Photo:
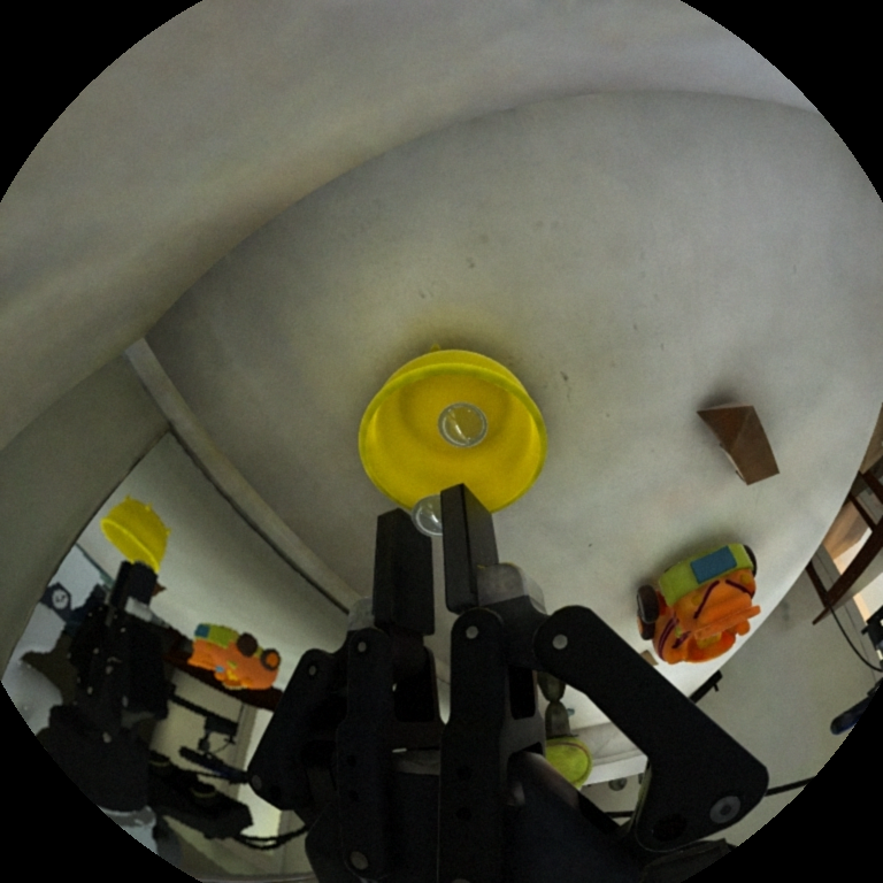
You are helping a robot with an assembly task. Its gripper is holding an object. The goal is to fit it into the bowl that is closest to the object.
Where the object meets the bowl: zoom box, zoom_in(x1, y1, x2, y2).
zoom_in(290, 340, 630, 680)
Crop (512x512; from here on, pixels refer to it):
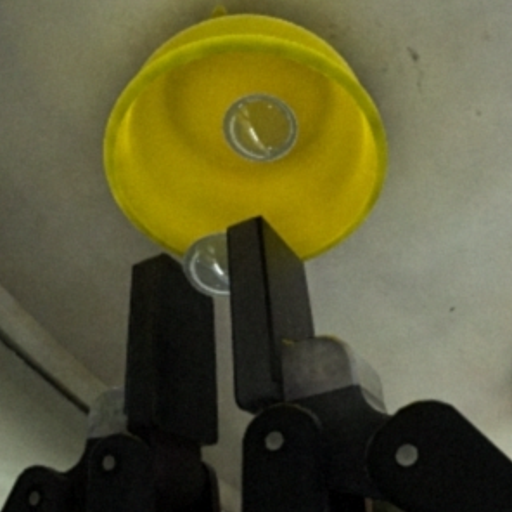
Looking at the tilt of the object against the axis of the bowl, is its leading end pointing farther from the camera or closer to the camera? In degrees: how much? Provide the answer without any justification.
7 deg closer
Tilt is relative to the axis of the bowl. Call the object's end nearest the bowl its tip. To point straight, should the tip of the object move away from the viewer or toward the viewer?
away
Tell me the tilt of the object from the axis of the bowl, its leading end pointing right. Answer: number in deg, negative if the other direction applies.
-4
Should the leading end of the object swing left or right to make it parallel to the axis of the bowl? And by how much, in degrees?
4 deg right
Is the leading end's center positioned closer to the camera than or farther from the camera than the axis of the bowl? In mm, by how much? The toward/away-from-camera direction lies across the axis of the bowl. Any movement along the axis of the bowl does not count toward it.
20 mm farther
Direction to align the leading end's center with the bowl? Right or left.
Right
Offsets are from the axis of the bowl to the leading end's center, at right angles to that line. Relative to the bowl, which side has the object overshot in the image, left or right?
Left
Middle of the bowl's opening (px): (245, 175)
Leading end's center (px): (228, 253)
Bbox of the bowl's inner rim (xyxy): [114, 54, 376, 265]
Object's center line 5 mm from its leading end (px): (228, 271)
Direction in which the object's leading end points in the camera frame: [-0.02, -0.67, 0.74]
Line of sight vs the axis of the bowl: 38 deg
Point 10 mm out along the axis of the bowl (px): (243, 208)
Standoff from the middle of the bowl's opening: 3 mm
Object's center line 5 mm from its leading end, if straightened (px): (227, 270)
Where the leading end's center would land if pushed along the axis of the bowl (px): (228, 242)
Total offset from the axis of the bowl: 20 mm
